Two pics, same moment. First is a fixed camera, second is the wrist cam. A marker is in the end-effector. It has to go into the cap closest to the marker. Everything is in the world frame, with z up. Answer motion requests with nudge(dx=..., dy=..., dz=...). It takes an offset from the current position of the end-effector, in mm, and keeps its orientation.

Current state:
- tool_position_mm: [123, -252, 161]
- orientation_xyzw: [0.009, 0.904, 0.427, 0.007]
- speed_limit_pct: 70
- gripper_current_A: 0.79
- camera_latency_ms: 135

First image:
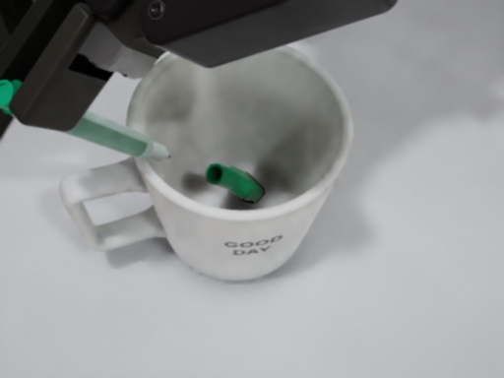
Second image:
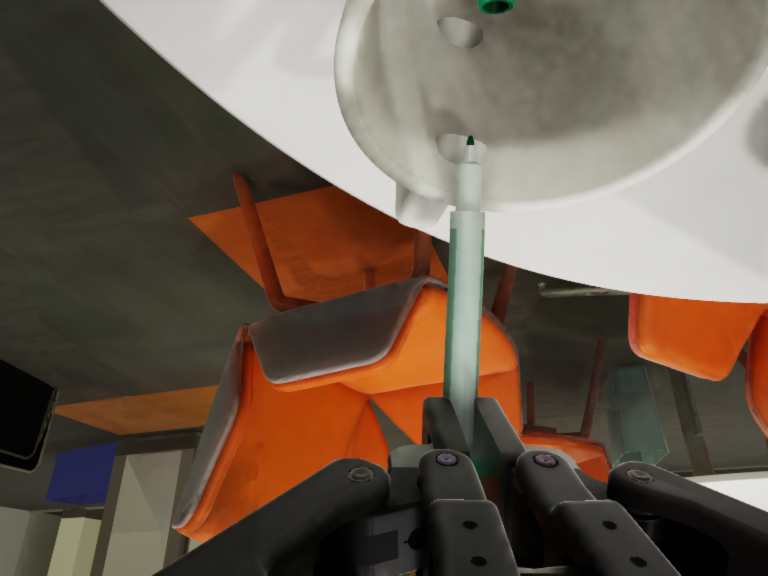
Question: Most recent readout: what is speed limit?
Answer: 70%
